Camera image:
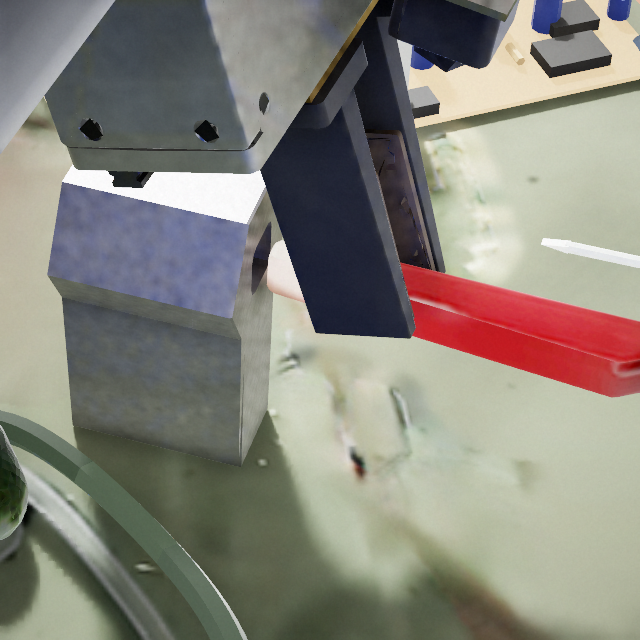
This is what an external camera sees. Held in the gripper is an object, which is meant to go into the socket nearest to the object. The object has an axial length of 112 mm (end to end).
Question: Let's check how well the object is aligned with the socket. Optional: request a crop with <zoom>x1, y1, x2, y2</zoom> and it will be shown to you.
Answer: <zoom>220, 150, 460, 390</zoom>
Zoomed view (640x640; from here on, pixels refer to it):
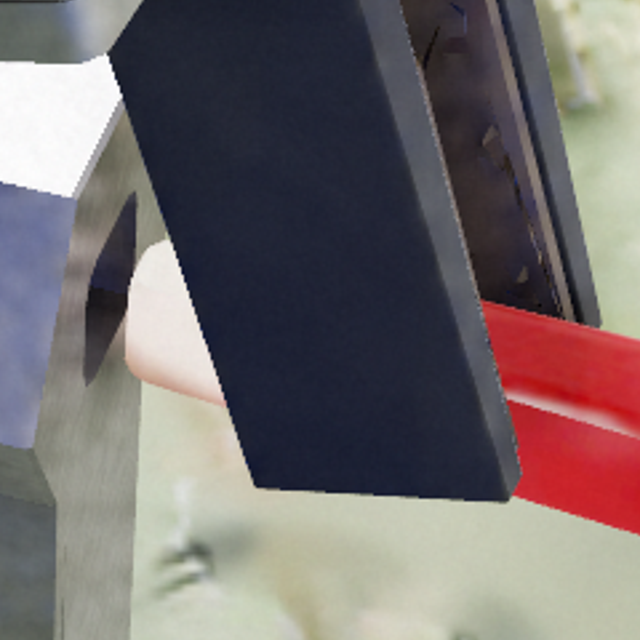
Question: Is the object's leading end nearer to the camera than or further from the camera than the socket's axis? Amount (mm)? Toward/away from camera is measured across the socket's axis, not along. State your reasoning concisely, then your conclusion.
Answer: Leading end at (131, 303), socket at (110, 289)
Gap along the axis ≈ 0.3 mm
Pushed straight in, it lands at (127, 302)
Its miss has a component of 20.0 px further from the camera
Scale that way ≈ 2.23 px/mm
Offset = 20.0 / 2.23 = 9.0 mm
Answer: 9.0 mm further
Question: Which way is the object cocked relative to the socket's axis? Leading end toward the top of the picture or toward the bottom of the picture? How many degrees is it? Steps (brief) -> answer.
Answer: Leading end at (131, 303)
30 mm back along its center line: (432, 381)
If it were straight, that would be at (434, 374)
The difference has a component of 7.9 px toward the bottom of the picture
At about 10.62 px/mm, that's 7.9 / 10.62 = 0.7 mm
Its rear end leans asin(0.7 / 30) = 1° that way, so its leading end points toward the top of the picture
Answer: 1 degree up
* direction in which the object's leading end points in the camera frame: [-0.95, -0.25, 0.18]
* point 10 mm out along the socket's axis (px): (212, 312)
